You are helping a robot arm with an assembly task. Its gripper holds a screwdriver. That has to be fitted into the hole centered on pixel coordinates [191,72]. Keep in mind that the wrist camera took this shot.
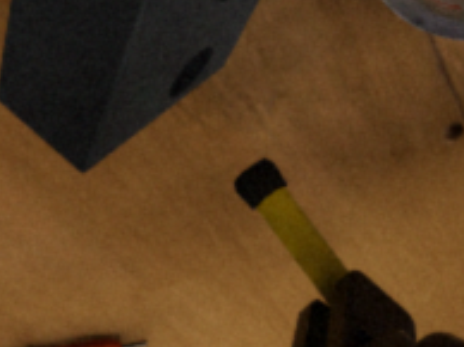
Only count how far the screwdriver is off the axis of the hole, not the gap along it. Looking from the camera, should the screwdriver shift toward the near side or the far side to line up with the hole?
Far side
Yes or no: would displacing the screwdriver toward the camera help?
No
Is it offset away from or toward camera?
Toward
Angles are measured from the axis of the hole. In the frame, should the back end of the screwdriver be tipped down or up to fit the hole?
up
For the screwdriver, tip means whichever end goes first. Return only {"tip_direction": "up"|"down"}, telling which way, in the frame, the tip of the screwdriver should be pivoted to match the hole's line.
{"tip_direction": "down"}
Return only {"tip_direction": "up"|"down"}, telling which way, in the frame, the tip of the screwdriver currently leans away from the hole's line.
{"tip_direction": "up"}
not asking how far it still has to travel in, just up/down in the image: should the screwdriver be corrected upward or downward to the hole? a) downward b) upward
b
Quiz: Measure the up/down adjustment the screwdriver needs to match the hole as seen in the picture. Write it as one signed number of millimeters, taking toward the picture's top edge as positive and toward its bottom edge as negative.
+10.2 mm
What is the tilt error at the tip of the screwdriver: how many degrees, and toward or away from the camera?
7° away from the camera
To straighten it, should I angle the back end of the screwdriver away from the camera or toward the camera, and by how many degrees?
Away from the camera, 7 degrees
